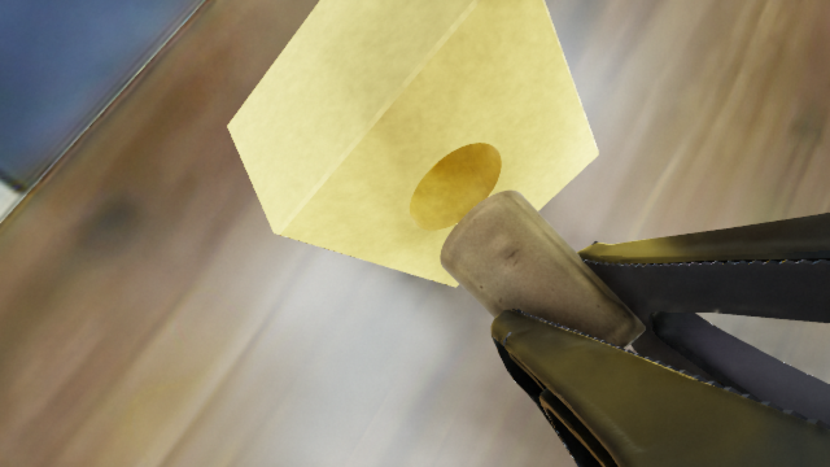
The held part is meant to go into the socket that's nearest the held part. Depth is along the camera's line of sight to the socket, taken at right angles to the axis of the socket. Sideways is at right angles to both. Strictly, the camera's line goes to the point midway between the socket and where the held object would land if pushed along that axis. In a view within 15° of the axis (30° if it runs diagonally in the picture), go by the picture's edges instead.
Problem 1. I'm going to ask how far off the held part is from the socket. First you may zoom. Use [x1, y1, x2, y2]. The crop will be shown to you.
[320, 80, 620, 380]
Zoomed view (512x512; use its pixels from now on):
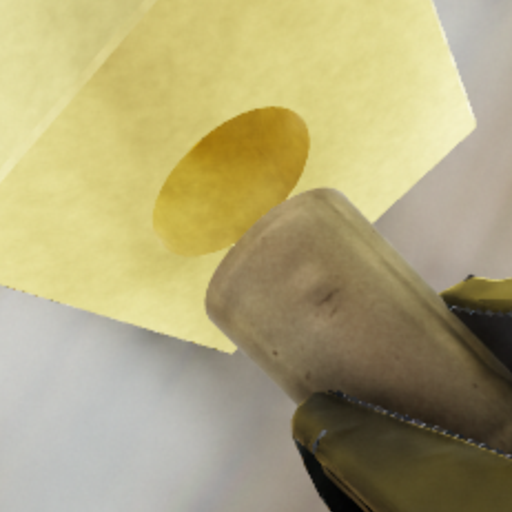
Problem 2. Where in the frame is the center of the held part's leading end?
[276, 259]
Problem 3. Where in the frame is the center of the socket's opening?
[234, 187]
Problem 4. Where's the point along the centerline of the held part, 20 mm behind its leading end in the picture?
[405, 389]
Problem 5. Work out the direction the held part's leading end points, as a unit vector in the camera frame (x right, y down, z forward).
[-0.55, -0.65, 0.52]
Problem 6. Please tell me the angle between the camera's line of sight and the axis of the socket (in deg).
56°
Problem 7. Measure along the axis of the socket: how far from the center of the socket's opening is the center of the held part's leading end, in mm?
12 mm
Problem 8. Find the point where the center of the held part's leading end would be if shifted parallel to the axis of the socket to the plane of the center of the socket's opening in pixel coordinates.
[218, 192]
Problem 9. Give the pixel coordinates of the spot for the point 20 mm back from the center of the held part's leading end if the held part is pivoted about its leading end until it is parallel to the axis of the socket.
[395, 395]
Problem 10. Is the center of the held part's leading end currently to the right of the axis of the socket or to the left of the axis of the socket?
Left
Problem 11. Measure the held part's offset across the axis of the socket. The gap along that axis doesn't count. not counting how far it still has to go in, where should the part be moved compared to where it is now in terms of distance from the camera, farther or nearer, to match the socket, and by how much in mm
farther, 2 mm
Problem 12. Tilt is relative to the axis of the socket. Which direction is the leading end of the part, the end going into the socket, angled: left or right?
left
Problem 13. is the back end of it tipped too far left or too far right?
right
